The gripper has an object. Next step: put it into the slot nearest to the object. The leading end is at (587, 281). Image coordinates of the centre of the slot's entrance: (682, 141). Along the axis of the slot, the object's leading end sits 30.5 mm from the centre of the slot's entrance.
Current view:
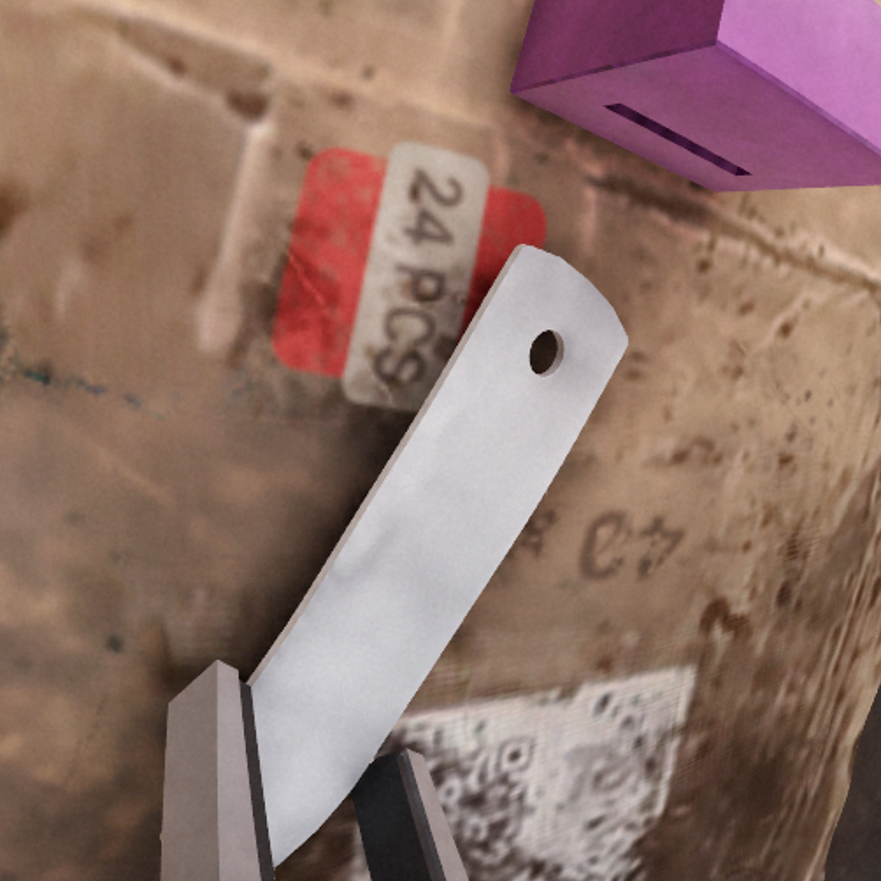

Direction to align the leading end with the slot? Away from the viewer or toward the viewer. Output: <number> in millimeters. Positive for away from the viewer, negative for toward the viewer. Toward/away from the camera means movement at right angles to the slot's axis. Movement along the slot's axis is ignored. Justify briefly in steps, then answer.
Leading end at (587, 281), slot at (682, 141)
Gap along the axis ≈ 30.5 mm
Pushed straight in, it lands at (628, 121)
Its miss has a component of 7.1 px toward the viewer
Scale that way ≈ 1.67 px/mm
Offset = 7.1 / 1.67 = 4.3 mm
=> +4.3

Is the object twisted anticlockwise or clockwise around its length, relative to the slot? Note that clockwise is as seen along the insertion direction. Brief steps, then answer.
Across its leading end, its midline runs from (550, 245) to (620, 314)
Matched to the slot, that would run from (544, 244) to (626, 315)
So it's rolled about 8° clockwise
=> clockwise

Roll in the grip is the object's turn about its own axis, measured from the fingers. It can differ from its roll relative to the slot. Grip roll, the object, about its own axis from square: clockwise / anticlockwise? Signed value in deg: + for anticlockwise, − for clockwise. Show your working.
Across its leading end, its midline runs from (550, 245) to (620, 314)
Square in the fingers, that would run from (545, 244) to (625, 315)
So it's rolled about 7° clockwise
=> -7

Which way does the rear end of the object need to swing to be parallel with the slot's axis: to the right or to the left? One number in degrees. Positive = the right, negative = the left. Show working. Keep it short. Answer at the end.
Leading end at (587, 281)
50 mm back along its center line: (438, 529)
If it were straight, that would be at (508, 554)
The difference has a component of 70.4 px to the left
At about 5.85 px/mm, that's 70.4 / 5.85 = 12.0 mm
Its rear end leans asin(12.0 / 50) = 14° that way, so its leading end points to the right
=> +14

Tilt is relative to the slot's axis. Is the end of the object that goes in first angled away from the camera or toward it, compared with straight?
away

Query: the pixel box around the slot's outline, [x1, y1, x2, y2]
[602, 103, 753, 175]

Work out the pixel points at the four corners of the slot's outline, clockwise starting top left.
(602, 106), (620, 103), (753, 174), (735, 175)
